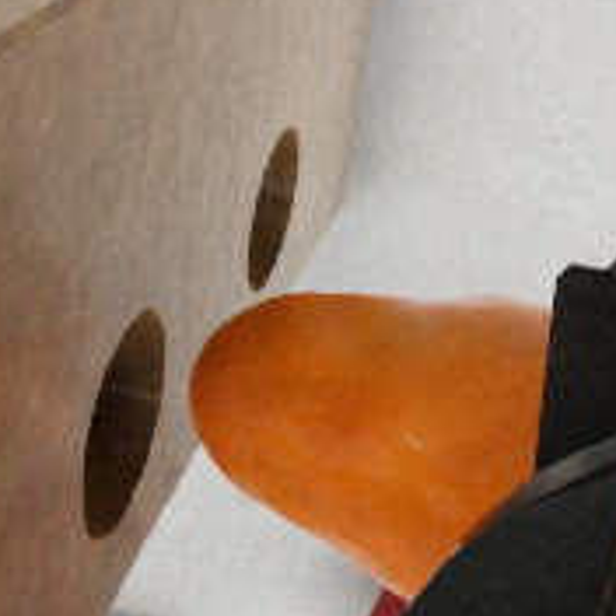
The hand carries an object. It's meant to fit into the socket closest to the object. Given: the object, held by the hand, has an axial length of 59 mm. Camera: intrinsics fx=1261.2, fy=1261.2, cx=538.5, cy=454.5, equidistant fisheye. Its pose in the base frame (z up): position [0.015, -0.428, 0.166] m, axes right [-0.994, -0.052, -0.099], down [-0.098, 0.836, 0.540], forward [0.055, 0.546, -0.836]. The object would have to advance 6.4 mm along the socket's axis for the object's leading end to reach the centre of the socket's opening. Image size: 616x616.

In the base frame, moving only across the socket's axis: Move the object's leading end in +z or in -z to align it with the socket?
-z
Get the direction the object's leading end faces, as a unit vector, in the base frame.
[0.98, -0.14, -0.17]
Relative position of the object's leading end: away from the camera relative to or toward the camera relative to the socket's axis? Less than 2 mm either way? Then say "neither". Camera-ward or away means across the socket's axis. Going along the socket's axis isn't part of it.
toward
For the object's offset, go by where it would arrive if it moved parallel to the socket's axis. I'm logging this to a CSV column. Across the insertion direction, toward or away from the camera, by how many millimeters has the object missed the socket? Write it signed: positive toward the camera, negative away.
5.5
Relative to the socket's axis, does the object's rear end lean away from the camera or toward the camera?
toward
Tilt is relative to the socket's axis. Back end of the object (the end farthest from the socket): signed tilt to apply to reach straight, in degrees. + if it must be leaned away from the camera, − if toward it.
9°
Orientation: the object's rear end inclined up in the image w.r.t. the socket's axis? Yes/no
no
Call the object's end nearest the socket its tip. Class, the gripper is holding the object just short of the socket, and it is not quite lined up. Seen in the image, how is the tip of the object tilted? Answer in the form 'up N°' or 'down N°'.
up 5°
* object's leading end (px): [198, 368]
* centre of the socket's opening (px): [125, 424]
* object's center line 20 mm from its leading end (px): [442, 448]
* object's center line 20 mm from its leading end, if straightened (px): [453, 428]
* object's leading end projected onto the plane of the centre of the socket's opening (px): [121, 350]
